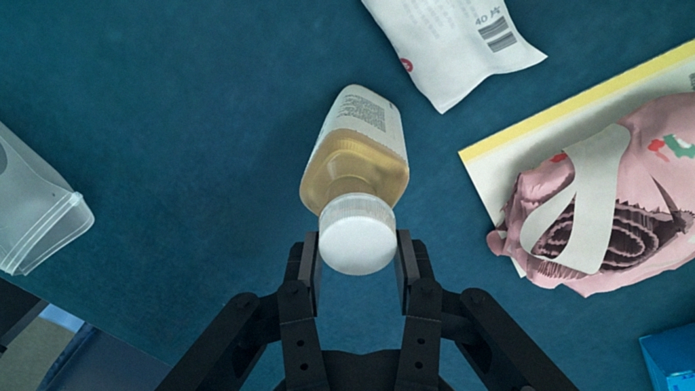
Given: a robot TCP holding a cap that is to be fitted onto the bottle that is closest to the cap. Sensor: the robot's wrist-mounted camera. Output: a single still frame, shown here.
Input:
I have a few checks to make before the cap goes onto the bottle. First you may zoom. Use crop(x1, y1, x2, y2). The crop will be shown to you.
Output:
crop(280, 150, 420, 290)
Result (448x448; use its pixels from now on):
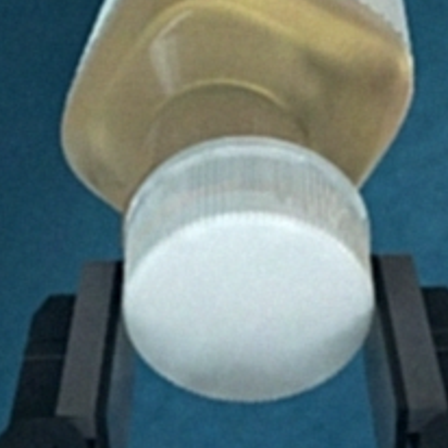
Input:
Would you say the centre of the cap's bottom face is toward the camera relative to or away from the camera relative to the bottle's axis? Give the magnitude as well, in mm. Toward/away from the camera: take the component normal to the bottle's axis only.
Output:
5 mm toward
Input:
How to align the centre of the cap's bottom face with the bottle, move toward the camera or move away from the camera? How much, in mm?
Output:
5 mm away
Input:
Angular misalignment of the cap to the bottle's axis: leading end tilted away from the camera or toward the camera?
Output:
Toward
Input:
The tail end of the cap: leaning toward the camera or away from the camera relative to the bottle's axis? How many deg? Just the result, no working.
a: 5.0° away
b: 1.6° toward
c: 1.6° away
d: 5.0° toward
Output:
a
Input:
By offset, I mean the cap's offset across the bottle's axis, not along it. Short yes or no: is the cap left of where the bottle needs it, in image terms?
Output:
No
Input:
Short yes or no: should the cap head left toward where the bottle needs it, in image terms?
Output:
Yes
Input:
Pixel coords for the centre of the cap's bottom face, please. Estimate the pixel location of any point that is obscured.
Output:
(246, 236)
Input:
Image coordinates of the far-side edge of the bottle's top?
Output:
(210, 313)
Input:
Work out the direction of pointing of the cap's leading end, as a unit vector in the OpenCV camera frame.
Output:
[0.01, -0.56, 0.83]
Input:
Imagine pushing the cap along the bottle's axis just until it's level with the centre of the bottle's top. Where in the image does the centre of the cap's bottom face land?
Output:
(248, 211)
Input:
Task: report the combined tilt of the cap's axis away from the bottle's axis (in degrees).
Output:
6.4
